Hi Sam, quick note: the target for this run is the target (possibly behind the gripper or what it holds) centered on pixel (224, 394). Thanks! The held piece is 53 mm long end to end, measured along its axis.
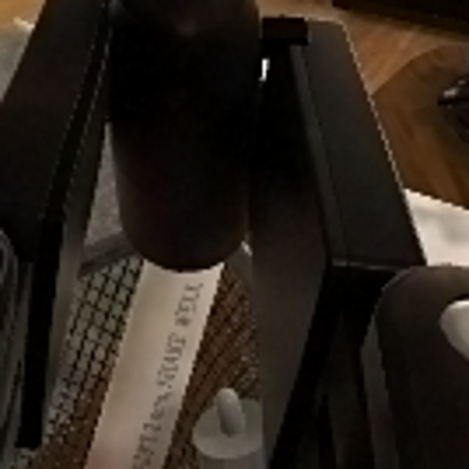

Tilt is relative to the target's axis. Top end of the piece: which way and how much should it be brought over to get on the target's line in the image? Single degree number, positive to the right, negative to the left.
-6°
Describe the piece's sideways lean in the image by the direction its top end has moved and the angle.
Right, 6°
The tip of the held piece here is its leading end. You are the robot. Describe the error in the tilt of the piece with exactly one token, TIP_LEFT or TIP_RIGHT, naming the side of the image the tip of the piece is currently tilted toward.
TIP_LEFT
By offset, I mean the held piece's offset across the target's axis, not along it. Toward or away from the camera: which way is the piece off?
Toward the camera
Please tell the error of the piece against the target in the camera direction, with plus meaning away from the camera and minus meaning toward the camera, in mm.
-2.6 mm
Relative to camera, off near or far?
Near
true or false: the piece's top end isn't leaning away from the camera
true
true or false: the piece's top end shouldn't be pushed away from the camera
false
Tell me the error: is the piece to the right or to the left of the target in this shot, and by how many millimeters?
To the right, 2.2 millimeters
